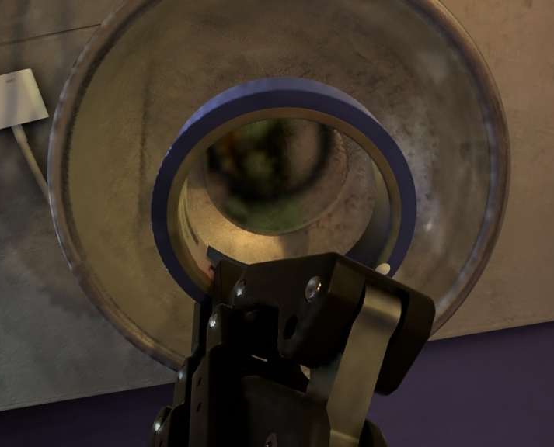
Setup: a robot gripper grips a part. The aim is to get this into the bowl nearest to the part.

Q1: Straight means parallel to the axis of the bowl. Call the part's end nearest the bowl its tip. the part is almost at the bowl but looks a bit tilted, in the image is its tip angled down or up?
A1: its tip is angled up.
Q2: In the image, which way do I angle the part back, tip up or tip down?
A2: Tip down
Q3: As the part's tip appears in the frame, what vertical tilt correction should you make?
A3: Tip tilted down
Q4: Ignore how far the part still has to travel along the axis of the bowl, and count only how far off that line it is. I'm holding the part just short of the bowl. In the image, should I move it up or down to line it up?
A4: down
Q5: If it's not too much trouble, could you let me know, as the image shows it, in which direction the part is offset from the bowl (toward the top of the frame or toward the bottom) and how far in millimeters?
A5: Toward the top of the frame, 4 mm
